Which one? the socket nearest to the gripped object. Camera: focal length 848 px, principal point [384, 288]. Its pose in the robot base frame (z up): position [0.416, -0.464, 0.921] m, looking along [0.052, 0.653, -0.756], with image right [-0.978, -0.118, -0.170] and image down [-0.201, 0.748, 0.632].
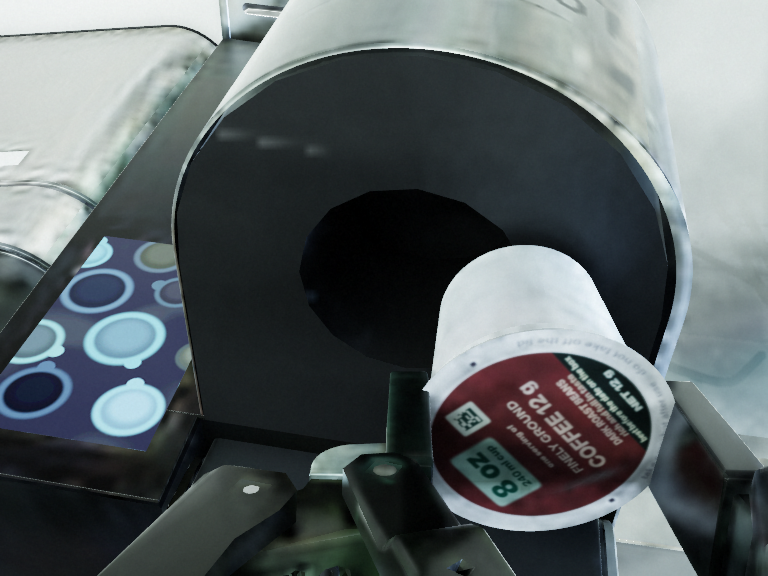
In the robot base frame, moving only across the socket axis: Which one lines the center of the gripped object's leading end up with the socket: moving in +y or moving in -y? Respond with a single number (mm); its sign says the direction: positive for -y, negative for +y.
-4.4

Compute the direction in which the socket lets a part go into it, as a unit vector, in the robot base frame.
[0.00, 0.00, -1.00]

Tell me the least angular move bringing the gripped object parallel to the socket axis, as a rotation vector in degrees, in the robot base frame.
[-8, 6, 0]

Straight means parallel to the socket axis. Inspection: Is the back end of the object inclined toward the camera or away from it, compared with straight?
The back end is inclined 8.1° toward the camera.

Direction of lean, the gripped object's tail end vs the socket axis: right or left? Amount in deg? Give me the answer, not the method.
7.0° right

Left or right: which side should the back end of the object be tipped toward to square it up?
Left

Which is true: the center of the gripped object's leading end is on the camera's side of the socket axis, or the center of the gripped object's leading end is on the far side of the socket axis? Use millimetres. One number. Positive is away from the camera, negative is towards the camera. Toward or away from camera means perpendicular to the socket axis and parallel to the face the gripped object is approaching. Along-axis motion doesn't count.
-2.8
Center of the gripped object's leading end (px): [517, 308]
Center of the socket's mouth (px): [411, 285]
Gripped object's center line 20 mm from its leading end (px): [526, 359]
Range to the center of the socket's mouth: 20.6 cm
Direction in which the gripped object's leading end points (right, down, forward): [0.04, -0.53, 0.84]
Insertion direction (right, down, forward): [0.17, -0.63, 0.76]
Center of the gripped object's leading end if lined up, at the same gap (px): [408, 299]
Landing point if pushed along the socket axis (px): [518, 292]
